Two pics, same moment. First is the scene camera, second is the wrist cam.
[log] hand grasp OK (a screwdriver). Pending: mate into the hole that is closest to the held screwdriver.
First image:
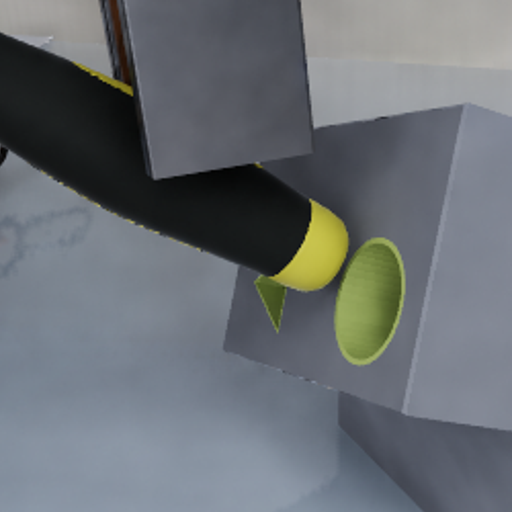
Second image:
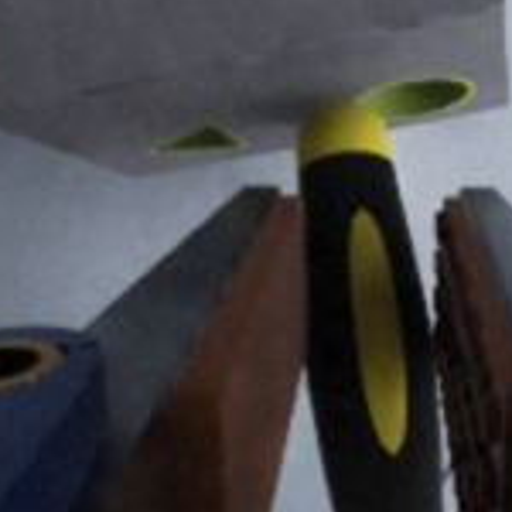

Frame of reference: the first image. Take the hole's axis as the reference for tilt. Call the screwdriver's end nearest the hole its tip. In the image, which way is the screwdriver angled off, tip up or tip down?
Tip down
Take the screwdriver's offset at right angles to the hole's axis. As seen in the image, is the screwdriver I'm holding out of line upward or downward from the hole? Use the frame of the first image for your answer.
upward
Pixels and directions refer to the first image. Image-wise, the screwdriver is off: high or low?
High
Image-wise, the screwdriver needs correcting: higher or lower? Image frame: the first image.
Lower
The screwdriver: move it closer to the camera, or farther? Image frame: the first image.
Closer
